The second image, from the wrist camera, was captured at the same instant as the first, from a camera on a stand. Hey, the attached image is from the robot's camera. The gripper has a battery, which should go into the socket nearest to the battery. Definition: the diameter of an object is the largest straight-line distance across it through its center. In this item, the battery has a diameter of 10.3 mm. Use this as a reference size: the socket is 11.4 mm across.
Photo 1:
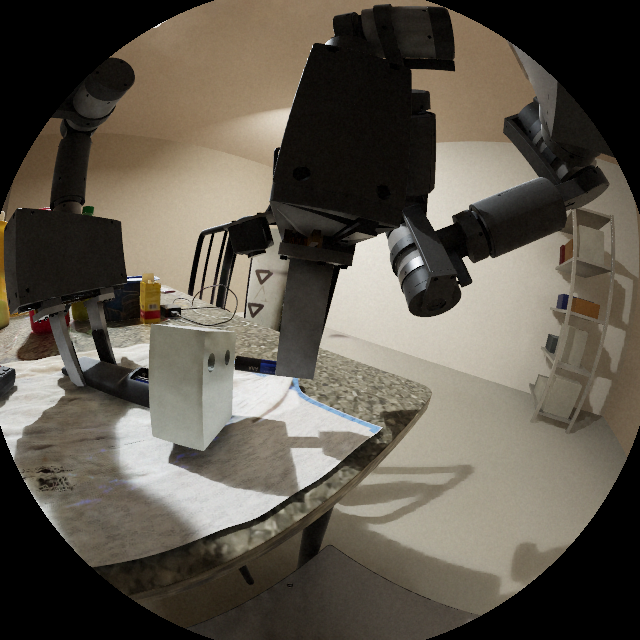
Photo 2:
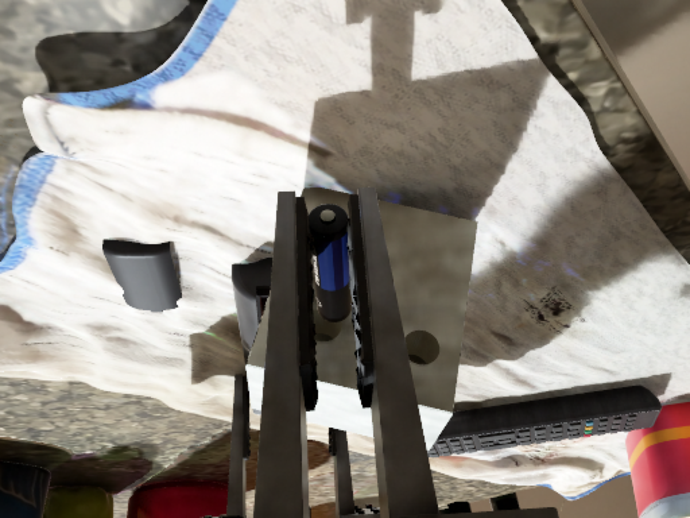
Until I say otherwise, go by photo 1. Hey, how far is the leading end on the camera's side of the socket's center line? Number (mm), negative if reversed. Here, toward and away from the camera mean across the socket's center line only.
2.2
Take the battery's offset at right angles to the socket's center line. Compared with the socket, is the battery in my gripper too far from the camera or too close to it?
It's too close to the camera.
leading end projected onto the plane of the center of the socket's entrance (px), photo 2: (333,319)
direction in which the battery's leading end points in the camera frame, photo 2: [0.03, 0.58, 0.81]
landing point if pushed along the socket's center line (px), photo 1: (226,361)
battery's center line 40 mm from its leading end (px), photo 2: (328,225)
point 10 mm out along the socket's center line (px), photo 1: (240,359)
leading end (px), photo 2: (334,309)
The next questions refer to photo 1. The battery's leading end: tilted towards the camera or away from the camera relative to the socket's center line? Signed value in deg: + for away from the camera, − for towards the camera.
-7
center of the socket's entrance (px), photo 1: (227,357)
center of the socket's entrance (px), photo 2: (323,324)
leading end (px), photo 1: (235,362)
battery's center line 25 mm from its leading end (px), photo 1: (270,367)
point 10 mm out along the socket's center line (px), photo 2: (324,309)
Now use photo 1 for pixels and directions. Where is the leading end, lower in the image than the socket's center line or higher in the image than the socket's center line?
lower
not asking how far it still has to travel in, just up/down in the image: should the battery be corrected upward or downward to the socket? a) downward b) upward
b
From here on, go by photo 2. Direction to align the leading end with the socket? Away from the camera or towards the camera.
towards
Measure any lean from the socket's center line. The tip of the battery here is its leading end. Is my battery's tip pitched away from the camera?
No.
